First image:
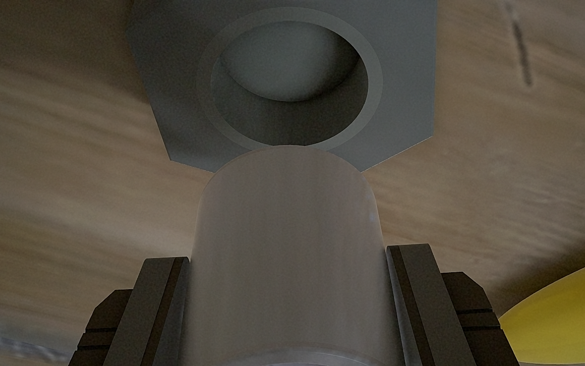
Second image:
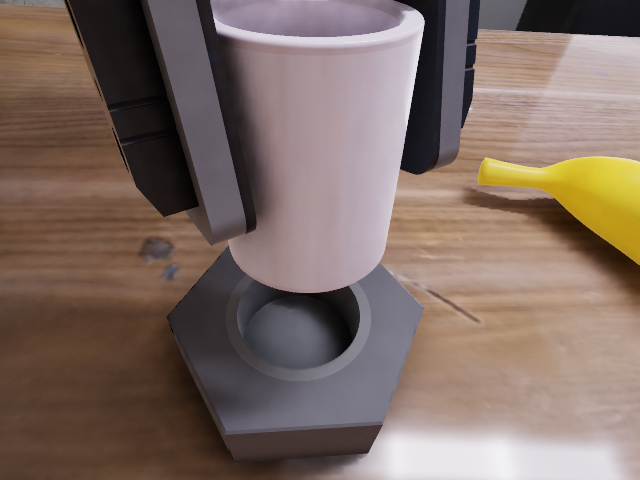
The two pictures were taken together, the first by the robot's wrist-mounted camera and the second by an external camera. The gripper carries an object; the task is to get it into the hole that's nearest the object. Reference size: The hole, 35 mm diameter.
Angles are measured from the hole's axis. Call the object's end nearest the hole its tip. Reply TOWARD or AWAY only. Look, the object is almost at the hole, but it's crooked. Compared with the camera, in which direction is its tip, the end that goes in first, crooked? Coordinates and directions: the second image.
TOWARD
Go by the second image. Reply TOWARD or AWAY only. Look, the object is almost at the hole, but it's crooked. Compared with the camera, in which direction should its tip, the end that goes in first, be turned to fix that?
AWAY
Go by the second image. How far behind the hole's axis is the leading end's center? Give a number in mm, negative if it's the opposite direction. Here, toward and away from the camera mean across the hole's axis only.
-3.0
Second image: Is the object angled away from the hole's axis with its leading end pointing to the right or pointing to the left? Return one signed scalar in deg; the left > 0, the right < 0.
-2.0
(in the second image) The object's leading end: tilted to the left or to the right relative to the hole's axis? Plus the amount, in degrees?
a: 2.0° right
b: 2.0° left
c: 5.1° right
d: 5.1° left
a
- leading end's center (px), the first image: [287, 216]
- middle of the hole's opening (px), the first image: [289, 89]
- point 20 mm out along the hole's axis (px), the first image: [289, 150]
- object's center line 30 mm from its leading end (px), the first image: [290, 345]
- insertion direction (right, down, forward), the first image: [0.00, -0.72, 0.70]
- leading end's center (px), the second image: [307, 235]
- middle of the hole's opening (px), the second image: [299, 311]
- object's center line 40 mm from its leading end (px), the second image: [309, 38]
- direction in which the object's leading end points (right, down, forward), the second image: [-0.02, 0.76, 0.65]
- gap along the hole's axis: 34.8 mm
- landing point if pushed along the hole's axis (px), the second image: [303, 320]
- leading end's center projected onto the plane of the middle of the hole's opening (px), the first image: [288, 100]
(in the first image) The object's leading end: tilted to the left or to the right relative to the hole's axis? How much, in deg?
left, 1.1°
